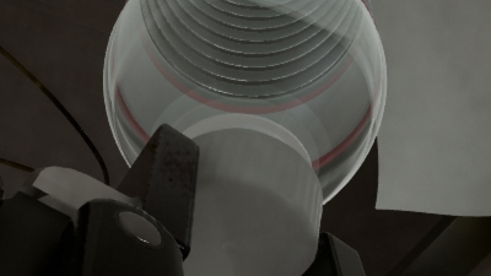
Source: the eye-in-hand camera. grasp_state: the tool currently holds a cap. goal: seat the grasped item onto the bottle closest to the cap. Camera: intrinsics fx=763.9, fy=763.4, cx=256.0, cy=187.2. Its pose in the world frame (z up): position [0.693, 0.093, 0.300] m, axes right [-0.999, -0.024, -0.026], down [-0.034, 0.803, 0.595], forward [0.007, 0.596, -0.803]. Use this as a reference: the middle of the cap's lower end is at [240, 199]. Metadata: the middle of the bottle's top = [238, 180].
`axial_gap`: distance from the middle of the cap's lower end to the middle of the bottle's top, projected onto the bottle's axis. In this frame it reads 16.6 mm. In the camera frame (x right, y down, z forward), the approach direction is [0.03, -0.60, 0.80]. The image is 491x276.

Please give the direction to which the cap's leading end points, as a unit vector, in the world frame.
[-0.10, 0.01, -1.00]
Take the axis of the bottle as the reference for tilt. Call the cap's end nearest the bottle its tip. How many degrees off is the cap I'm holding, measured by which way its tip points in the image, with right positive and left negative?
6°
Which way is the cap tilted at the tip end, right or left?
Right
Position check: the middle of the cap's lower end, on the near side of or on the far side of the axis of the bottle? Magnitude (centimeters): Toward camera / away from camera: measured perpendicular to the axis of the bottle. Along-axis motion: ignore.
0.8 cm to the near side
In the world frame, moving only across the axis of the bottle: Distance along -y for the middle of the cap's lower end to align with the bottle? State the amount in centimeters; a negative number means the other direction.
-0.8
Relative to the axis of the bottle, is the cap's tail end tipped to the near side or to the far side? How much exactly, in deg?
0 degrees
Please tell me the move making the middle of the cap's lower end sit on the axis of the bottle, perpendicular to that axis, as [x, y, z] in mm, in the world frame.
[1.1, 8.4, 0.0]
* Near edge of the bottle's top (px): [242, 116]
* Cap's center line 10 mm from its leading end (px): [231, 236]
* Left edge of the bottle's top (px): [162, 175]
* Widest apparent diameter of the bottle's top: 150 px
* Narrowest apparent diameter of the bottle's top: 121 px
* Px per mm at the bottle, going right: 5.2
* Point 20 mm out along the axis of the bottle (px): [232, 249]
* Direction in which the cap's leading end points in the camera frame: [0.12, -0.58, 0.80]
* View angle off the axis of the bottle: 36 degrees
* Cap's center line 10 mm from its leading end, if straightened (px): [238, 237]
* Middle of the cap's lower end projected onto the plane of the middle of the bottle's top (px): [244, 144]
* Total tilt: 6 degrees
